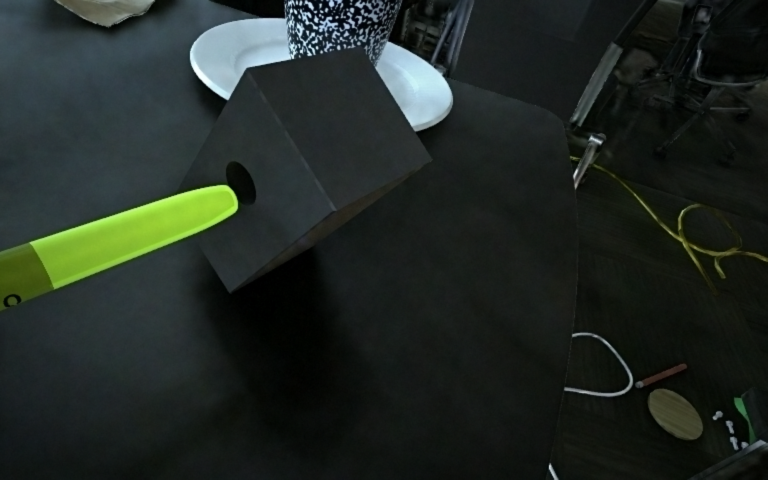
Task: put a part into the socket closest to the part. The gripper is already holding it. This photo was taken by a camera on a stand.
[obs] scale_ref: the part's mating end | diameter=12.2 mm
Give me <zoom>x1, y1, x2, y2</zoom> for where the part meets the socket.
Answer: <zoom>80, 120, 280, 320</zoom>
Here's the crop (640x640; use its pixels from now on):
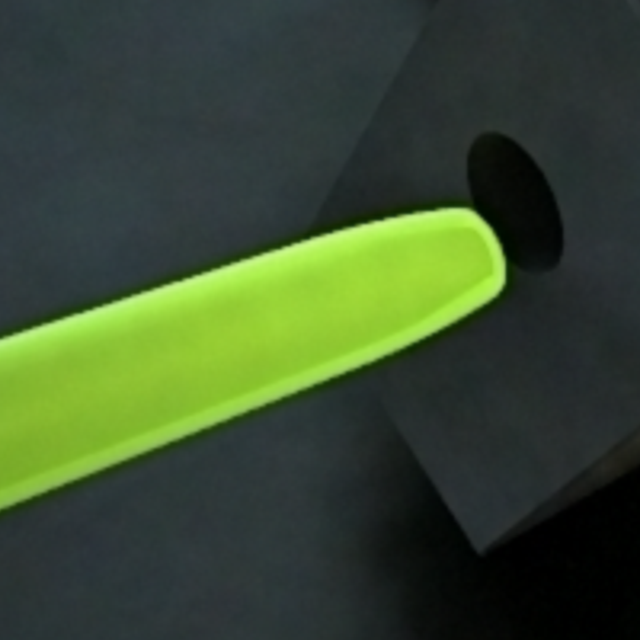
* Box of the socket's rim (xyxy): [467, 131, 563, 274]
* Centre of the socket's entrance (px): (514, 204)
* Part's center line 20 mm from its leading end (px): (282, 322)
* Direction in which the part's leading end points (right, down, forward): [0.68, -0.38, 0.63]
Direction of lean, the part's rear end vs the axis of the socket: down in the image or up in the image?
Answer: Up
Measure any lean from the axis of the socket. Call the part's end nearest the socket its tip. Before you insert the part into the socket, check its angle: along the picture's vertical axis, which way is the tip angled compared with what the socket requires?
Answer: Down
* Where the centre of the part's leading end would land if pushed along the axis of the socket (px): (516, 236)
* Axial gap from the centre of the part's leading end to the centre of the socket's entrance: 3.7 mm
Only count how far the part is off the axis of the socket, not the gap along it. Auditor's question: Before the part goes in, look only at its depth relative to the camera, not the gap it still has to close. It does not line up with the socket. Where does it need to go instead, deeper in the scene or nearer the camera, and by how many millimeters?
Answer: Nearer the camera, 2.3 mm
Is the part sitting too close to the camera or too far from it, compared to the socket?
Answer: Too far
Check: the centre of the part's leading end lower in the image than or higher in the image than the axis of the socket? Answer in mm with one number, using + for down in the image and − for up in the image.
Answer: 2.9
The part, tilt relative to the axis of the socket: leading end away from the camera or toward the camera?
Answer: Toward
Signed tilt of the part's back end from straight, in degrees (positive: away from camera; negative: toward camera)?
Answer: +4°
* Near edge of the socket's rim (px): (551, 189)
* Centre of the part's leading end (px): (484, 249)
